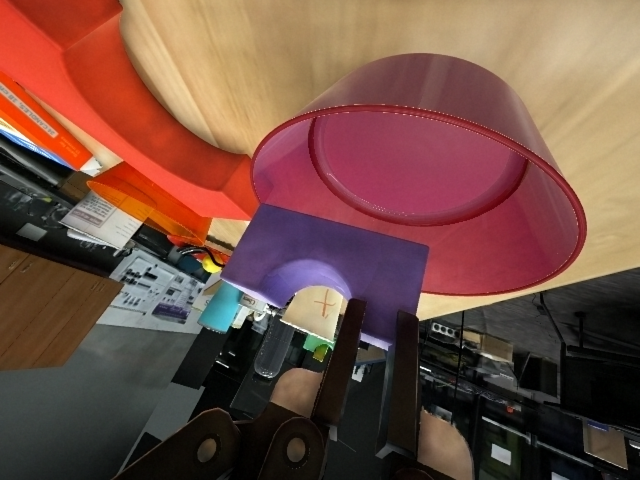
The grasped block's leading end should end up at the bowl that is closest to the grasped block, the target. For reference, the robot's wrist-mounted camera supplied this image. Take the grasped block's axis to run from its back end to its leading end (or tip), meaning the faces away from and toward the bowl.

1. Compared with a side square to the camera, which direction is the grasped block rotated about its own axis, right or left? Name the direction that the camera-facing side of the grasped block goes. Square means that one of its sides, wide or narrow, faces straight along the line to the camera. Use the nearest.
left
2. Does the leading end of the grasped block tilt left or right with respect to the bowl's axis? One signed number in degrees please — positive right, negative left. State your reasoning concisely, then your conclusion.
Leading end at (339, 240)
30 mm back along its center line: (317, 298)
If it were straight, that would be at (316, 297)
The difference has a component of 1.1 px right
At about 2.26 px/mm, that's 1.1 / 2.26 = 0.5 mm
Its back end leans asin(0.5 / 30) = 1° that way, so its leading end points left
Answer: -1
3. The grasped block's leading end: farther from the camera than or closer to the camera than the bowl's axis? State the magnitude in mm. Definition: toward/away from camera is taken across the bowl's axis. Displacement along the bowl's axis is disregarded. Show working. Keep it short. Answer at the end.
Leading end at (339, 240), bowl at (377, 239)
Gap along the axis ≈ 0.8 mm
Pushed straight in, it lands at (340, 238)
Its miss has a component of 12.1 px farther from the camera
Scale that way ≈ 0.94 px/mm
Offset = 12.1 / 0.94 = 12.9 mm
Answer: farther, 12.9 mm
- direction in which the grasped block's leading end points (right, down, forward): [0.35, -0.85, 0.38]
